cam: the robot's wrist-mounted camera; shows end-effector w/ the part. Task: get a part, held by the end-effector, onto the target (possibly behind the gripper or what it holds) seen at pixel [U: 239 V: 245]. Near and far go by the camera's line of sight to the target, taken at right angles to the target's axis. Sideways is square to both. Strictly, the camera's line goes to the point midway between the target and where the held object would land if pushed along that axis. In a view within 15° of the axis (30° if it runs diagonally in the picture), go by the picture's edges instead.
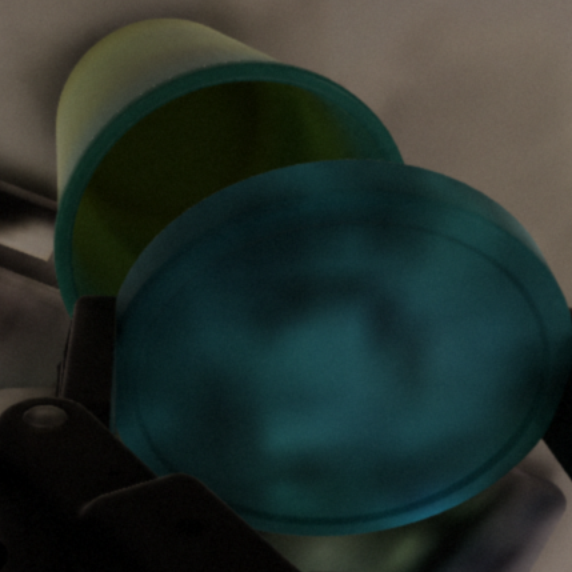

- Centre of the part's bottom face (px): [328, 348]
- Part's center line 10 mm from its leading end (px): [337, 391]
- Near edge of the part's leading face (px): [220, 188]
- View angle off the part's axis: 42.3 deg
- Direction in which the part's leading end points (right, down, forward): [0.01, -0.57, 0.82]
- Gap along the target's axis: 24.0 mm
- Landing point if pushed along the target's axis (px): [284, 282]
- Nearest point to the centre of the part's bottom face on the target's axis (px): [279, 307]
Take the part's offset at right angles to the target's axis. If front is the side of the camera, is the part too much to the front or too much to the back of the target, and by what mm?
Too much to the back, 11.8 mm.
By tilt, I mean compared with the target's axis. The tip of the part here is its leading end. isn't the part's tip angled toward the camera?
yes
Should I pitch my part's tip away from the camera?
Yes.
